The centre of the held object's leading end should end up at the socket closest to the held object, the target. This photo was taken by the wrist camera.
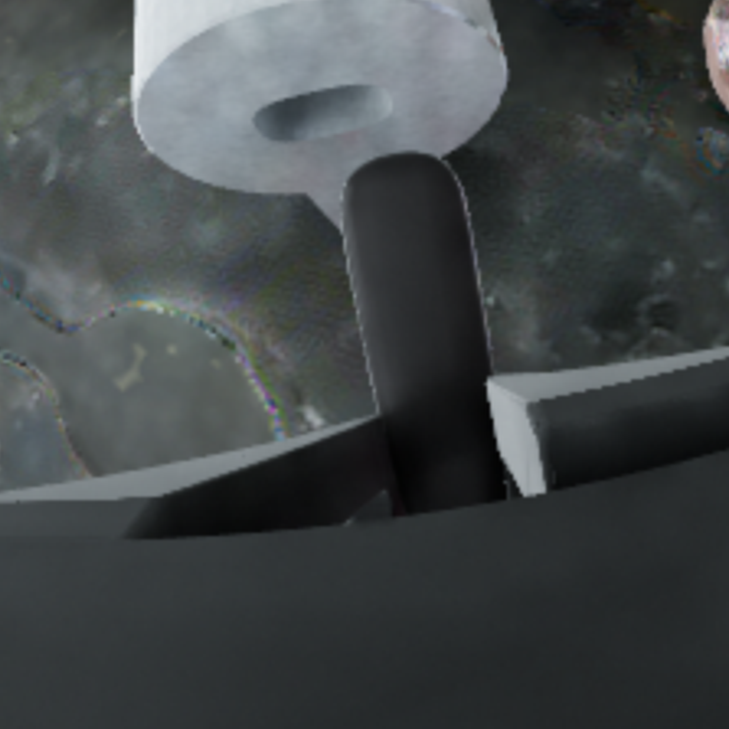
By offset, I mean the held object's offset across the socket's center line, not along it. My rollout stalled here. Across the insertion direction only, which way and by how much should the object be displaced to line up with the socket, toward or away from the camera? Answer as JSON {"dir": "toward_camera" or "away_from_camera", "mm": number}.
{"dir": "toward_camera", "mm": 1.9}

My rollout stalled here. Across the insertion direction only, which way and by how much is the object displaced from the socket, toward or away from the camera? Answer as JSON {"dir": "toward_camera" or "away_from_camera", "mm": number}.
{"dir": "away_from_camera", "mm": 1.9}

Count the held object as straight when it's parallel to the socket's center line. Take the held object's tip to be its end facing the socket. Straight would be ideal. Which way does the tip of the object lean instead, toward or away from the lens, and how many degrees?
Toward the lens, 12.8°

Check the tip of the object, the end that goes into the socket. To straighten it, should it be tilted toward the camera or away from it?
Away from it

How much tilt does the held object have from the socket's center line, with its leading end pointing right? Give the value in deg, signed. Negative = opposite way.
-0.3
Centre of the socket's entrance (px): [323, 114]
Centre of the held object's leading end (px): [393, 155]
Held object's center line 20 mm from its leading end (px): [416, 285]
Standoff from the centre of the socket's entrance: 8.0 mm
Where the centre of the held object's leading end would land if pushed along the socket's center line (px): [386, 111]
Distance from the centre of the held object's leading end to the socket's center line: 10.0 mm
